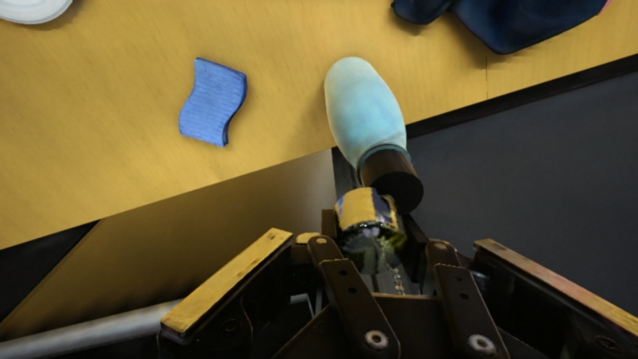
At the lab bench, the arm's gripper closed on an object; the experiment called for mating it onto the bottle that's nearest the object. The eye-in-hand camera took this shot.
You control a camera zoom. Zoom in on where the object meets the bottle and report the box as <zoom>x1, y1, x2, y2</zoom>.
<zoom>290, 120, 490, 320</zoom>
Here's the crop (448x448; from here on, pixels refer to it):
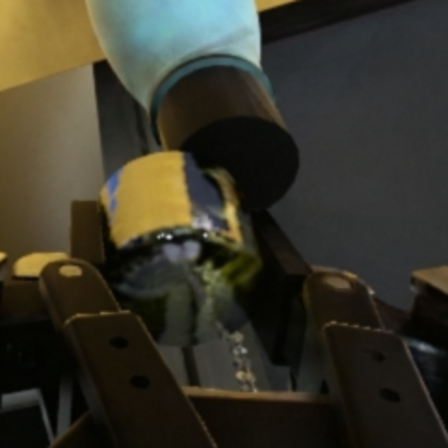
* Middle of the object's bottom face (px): (170, 209)
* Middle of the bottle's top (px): (234, 171)
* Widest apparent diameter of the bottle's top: 131 px
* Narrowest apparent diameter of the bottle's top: 101 px
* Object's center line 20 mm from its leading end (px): (176, 264)
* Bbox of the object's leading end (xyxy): [96, 150, 245, 262]
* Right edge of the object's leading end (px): (243, 192)
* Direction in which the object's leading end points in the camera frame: [0.05, -0.56, 0.83]
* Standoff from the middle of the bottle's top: 0.0032 m
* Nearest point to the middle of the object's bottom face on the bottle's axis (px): (237, 178)
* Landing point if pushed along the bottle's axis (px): (168, 202)
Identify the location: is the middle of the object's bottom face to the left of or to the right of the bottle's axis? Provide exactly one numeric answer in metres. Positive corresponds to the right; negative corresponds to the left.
-0.0190
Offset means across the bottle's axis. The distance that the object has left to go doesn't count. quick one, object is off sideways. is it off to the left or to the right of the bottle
to the left
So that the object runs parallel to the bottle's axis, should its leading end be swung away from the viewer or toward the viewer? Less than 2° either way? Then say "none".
none
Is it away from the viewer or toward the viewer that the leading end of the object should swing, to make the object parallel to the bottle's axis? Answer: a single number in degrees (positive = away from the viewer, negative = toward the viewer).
0
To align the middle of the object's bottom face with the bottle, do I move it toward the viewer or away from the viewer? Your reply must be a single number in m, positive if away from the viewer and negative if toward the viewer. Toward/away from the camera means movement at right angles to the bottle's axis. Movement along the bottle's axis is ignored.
-0.0040
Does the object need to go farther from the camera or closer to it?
Closer to the camera, by 4.0 mm.
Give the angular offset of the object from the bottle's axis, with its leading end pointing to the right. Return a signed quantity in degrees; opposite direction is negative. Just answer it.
4
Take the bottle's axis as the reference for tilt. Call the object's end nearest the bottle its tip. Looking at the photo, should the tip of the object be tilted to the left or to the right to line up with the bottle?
To the left.
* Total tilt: 4°
